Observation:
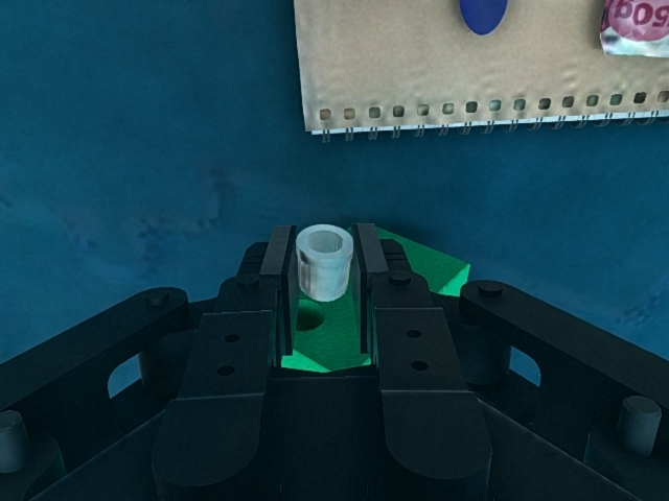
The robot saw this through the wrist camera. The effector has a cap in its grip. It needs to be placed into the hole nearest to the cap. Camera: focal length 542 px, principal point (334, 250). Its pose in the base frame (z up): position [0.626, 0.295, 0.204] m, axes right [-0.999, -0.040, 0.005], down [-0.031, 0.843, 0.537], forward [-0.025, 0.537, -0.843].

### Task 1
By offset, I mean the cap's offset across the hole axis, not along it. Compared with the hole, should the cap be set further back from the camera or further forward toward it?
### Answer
Further back
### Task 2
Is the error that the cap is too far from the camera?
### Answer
No
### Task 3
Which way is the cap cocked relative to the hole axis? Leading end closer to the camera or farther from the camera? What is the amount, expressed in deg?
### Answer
farther, 6°
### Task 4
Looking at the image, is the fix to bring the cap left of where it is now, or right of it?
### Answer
The fix is to bring it left.
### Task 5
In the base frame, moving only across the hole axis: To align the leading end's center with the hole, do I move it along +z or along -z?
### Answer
-z
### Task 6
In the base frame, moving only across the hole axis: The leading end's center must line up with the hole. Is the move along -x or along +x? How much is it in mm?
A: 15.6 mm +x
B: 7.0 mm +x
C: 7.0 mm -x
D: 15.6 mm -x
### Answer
B
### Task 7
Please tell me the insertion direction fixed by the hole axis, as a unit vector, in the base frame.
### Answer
[0.00, 1.00, 0.00]
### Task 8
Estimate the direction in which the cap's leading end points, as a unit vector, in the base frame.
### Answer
[0.01, 0.99, -0.11]
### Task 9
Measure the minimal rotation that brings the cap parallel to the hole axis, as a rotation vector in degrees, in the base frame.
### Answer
[6, 0, 1]
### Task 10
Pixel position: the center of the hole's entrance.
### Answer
(300, 314)
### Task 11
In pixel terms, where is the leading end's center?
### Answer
(323, 288)
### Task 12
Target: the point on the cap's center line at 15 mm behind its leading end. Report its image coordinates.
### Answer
(325, 249)
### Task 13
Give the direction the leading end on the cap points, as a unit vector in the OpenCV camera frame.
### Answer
[-0.05, 0.78, 0.62]
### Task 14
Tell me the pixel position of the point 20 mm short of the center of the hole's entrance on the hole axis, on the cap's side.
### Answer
(301, 264)
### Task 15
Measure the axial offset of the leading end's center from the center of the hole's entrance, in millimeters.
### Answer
17.3 mm
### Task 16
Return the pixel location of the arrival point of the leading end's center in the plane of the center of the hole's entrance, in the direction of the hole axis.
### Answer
(321, 332)
